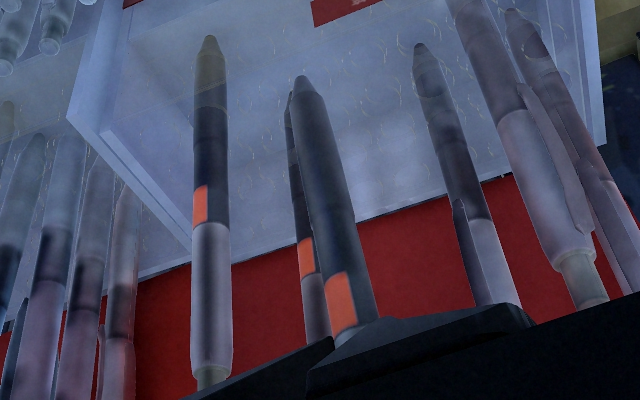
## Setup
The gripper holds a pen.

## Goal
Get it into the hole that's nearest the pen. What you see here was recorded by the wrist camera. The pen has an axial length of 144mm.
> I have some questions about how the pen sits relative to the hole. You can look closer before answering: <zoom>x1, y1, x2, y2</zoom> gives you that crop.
<zoom>200, 10, 350, 160</zoom>
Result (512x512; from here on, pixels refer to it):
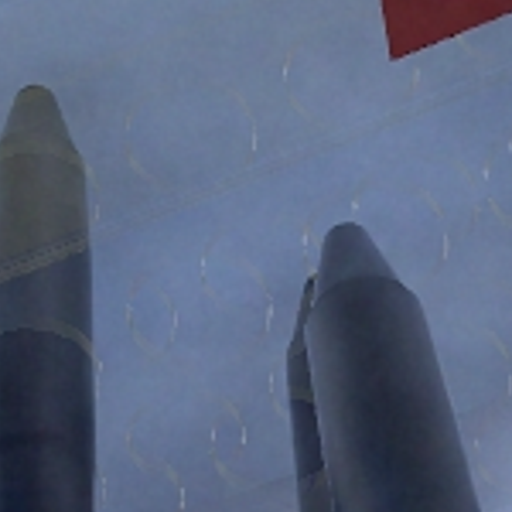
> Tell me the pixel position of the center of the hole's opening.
(376, 248)
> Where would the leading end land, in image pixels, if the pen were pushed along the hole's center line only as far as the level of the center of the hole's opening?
(341, 209)
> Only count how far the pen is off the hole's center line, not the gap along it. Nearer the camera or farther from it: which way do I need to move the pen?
Farther from it.
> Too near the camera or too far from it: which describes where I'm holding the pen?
Too near the camera.
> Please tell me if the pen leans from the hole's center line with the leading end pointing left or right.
Left
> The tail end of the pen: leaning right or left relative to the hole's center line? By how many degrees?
3.2° right
